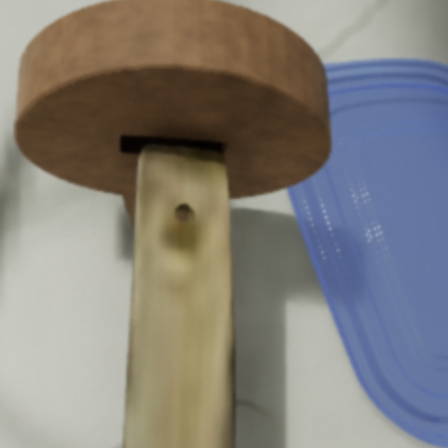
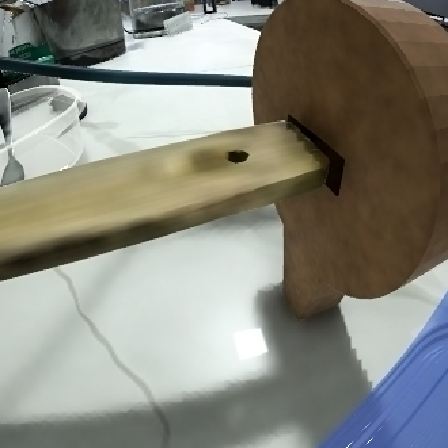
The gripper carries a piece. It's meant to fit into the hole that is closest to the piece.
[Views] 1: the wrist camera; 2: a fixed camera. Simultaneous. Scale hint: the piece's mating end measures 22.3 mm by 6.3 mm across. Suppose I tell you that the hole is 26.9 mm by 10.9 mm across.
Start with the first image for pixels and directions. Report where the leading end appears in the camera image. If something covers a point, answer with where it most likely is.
(182, 150)
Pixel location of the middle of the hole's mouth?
(172, 147)
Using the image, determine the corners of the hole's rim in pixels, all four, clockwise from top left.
(119, 135), (228, 142), (222, 159), (119, 152)
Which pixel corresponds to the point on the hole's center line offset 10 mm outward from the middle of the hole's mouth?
(172, 180)
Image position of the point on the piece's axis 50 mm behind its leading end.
(174, 332)
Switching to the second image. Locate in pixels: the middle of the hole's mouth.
(311, 151)
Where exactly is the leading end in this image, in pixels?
(310, 149)
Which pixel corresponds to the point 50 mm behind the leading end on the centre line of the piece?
(103, 196)
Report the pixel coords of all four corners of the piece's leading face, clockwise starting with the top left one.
(292, 119), (334, 163), (329, 184), (290, 139)
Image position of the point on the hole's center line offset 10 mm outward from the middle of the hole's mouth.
(277, 159)
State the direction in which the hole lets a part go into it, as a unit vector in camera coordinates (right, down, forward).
[0.96, -0.25, 0.14]
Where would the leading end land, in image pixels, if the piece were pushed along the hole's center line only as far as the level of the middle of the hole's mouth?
(317, 148)
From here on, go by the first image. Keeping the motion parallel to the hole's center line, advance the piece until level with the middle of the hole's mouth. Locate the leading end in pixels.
(182, 143)
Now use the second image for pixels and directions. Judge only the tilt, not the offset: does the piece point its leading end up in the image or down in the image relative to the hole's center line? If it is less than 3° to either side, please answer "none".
none
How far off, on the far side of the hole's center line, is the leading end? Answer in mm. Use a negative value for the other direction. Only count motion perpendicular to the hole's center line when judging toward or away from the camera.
-3.3
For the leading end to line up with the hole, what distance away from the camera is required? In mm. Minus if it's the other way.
3.3
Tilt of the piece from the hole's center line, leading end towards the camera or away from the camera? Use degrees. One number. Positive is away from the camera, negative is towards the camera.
-1
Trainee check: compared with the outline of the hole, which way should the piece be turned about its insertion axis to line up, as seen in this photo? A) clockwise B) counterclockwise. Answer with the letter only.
B
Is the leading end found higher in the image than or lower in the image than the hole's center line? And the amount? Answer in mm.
Higher, 0.5 mm
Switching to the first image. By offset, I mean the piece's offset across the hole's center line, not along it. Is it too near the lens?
Yes
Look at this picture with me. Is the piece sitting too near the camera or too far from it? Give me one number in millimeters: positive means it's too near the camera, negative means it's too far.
+2.1 mm
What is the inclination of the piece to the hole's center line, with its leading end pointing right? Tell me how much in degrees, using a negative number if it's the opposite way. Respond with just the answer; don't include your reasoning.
1
